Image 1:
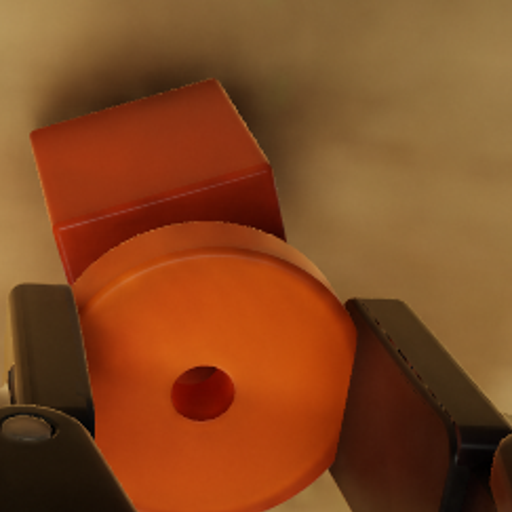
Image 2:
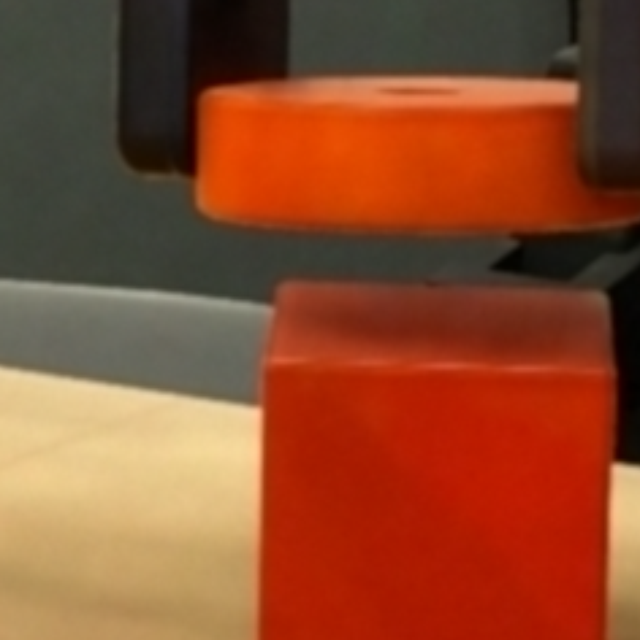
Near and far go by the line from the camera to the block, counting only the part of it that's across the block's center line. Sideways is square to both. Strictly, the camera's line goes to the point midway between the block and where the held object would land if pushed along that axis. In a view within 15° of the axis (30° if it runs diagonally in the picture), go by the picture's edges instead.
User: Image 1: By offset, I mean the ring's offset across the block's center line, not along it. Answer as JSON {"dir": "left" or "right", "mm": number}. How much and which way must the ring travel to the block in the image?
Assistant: {"dir": "right", "mm": 1.8}
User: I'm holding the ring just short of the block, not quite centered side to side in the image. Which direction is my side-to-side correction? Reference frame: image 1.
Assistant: Rightward.
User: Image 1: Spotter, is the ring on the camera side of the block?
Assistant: No
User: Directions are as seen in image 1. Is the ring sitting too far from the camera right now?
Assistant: Yes
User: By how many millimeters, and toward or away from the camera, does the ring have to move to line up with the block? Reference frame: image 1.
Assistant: 1.7 mm toward the camera.
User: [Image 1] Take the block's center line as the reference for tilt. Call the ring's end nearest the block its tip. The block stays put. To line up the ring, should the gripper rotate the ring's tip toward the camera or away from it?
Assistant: Rotate the tip 6.5° toward the camera.
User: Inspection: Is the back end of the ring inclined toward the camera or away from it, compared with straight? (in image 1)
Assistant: The back end is inclined 6.5° toward the camera.
